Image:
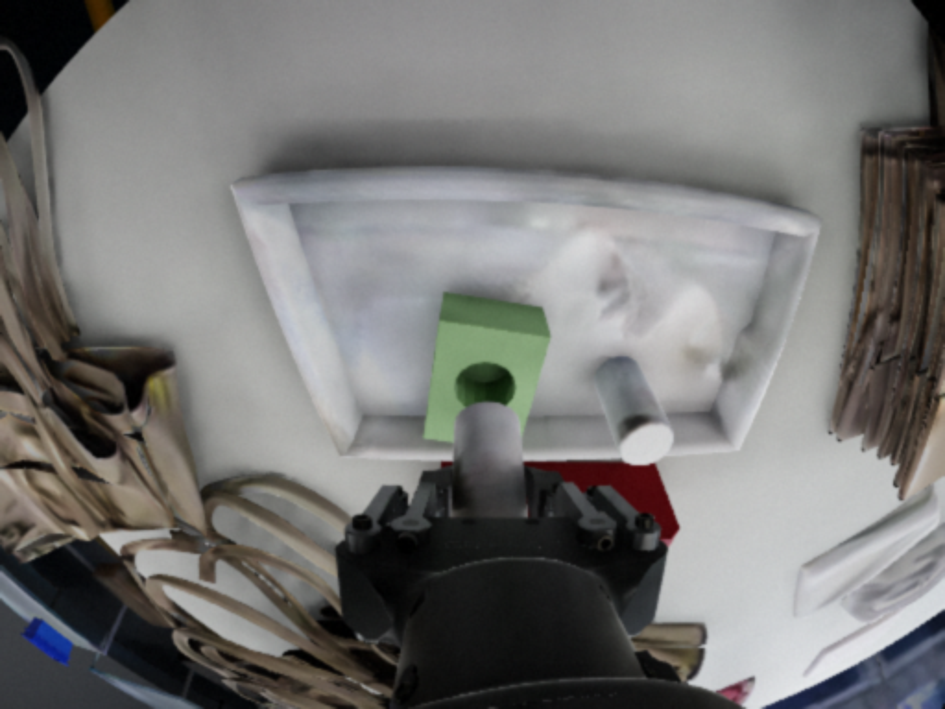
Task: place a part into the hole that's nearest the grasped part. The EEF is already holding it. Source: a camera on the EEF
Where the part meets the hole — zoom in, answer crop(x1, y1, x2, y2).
crop(340, 310, 620, 590)
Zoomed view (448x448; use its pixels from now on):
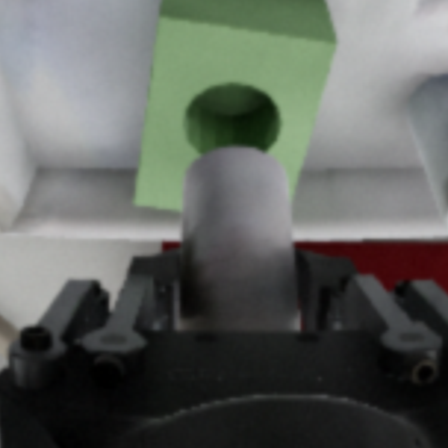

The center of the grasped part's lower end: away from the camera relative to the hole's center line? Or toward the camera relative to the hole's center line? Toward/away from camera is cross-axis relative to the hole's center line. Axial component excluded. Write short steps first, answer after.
Leading end at (235, 177), hole at (232, 124)
Gap along the axis ≈ 34.8 mm
Pushed straight in, it lands at (234, 119)
Its miss has a component of 5.3 px toward the camera
Scale that way ≈ 2.12 px/mm
Offset = 5.3 / 2.12 = 2.5 mm
Final answer: Toward

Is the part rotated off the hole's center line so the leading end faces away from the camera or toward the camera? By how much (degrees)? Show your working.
If it were straight, the part would be seen about 40° from end-on
It's seen about 49° from end-on
Its back end leans 49 - 40 = 9° away from the camera, so its leading end points toward the camera
Final answer: Toward, 9°

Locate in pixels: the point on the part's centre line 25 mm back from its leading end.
(236, 235)

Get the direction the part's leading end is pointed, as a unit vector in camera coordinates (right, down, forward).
[0.00, -0.65, 0.76]

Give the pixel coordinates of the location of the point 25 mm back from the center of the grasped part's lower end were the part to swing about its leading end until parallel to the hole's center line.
(236, 227)

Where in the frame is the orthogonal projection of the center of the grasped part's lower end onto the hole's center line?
(233, 182)
